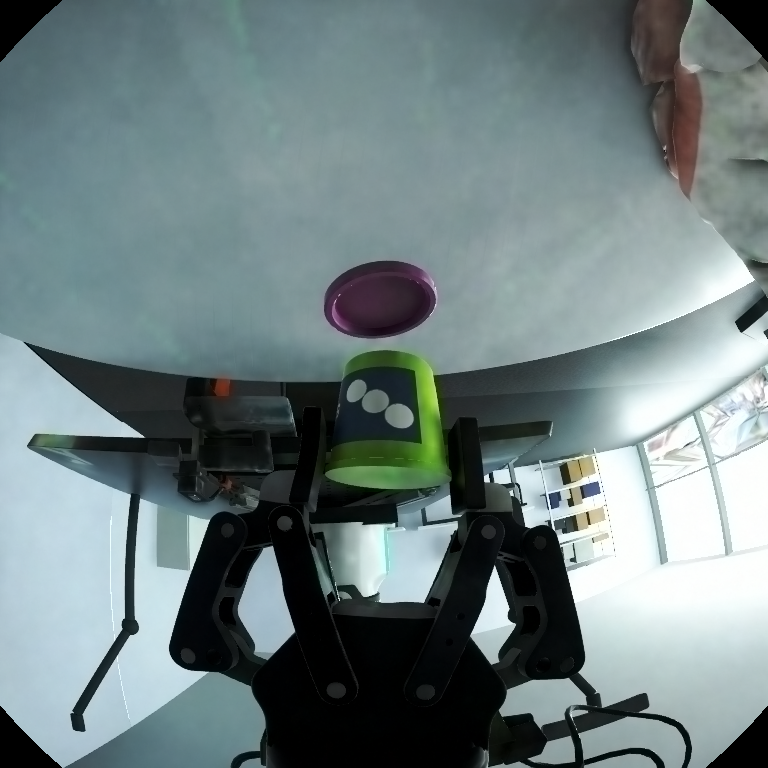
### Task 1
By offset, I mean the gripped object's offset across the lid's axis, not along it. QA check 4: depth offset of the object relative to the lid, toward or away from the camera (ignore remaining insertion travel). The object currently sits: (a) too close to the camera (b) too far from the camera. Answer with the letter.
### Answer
b

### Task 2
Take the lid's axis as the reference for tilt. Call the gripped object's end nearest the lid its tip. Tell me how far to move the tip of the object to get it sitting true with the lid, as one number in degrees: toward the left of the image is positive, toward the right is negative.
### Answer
8°

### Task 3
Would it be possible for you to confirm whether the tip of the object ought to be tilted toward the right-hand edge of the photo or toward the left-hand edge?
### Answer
It ought to be tilted toward the left-hand edge.
